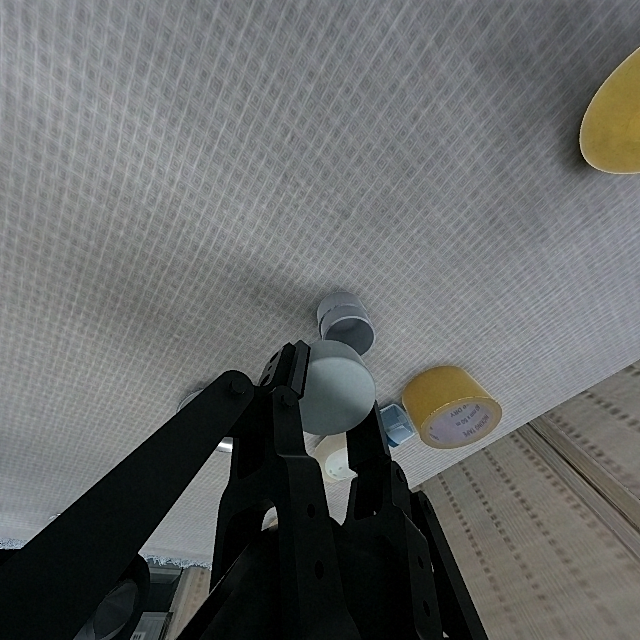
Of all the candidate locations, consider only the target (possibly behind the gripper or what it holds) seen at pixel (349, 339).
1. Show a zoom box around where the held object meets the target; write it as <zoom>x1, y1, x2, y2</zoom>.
<zoom>220, 290, 390, 460</zoom>
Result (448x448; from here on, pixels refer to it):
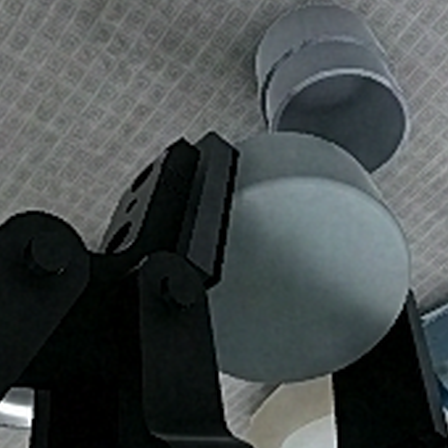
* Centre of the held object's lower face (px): (277, 228)
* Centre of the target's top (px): (341, 131)
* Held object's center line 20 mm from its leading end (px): (291, 282)
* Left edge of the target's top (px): (271, 147)
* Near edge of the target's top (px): (329, 70)
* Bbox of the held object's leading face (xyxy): [171, 132, 379, 313]
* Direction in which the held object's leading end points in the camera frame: [-0.12, -0.31, 0.94]
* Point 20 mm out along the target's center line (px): (354, 170)
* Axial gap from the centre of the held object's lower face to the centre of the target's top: 42 mm
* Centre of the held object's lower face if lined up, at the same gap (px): (373, 224)
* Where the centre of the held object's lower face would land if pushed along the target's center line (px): (266, 133)
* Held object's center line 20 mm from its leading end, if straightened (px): (285, 295)

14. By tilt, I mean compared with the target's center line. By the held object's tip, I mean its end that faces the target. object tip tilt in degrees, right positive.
-5.5

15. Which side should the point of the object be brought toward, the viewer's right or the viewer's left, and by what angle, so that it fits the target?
The viewer's right, 5.5°

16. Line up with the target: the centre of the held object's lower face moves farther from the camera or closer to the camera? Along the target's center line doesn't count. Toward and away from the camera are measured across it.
Farther

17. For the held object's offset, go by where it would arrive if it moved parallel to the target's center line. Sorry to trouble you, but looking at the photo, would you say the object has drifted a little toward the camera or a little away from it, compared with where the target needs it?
toward

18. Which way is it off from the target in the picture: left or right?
Left

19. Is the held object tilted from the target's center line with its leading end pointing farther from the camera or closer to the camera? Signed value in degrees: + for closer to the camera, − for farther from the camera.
-8.7

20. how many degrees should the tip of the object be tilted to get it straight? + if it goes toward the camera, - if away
+8.7°
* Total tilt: 10.3°
